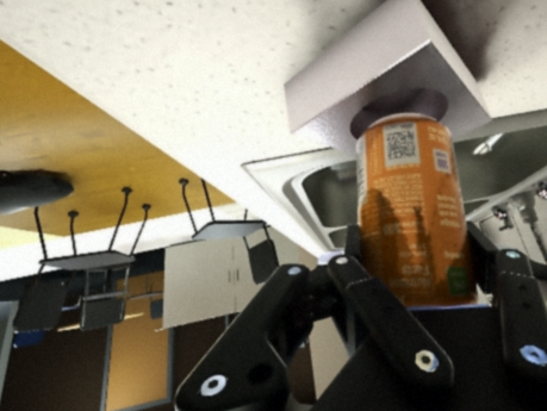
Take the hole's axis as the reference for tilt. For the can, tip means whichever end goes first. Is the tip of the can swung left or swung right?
It's swung right.
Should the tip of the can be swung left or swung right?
It should be swung left.
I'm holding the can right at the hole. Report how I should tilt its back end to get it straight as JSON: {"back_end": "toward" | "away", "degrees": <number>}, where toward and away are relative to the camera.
{"back_end": "away", "degrees": 4}
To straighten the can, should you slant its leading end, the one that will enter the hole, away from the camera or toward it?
toward
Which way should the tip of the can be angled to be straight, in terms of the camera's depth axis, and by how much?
Toward the camera, 4°
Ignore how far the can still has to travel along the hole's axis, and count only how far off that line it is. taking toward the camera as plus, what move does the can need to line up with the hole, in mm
+4.5 mm
